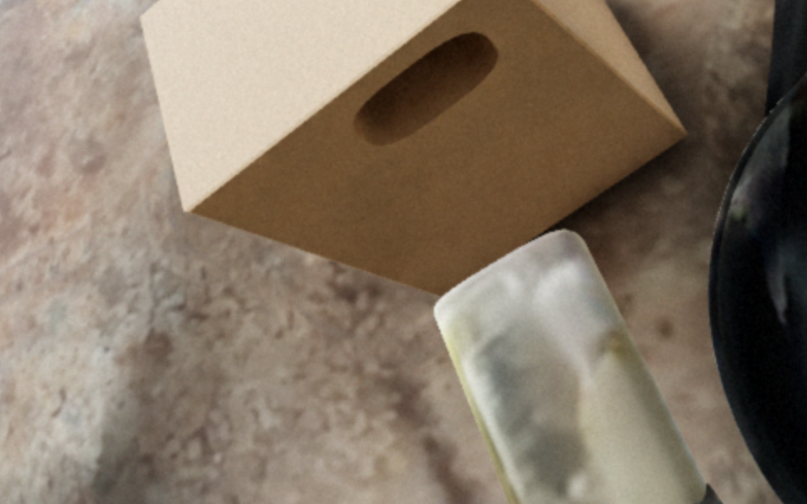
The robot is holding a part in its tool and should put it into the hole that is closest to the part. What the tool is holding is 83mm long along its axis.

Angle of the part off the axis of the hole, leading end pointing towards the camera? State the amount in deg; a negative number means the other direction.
+4

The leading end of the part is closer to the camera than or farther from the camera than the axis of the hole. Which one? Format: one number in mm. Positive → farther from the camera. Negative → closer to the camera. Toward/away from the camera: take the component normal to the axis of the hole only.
+0.4

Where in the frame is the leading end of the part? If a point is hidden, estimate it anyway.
[503, 269]

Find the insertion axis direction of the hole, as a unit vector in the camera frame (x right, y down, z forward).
[-0.34, -0.75, 0.57]

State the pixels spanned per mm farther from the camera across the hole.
3.6

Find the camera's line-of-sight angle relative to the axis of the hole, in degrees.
54 deg

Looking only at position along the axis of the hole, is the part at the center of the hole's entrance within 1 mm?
no

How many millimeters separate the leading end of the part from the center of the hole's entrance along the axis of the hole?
33.8 mm

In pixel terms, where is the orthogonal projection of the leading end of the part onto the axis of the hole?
[502, 268]

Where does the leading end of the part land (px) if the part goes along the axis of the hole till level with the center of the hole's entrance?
[425, 92]
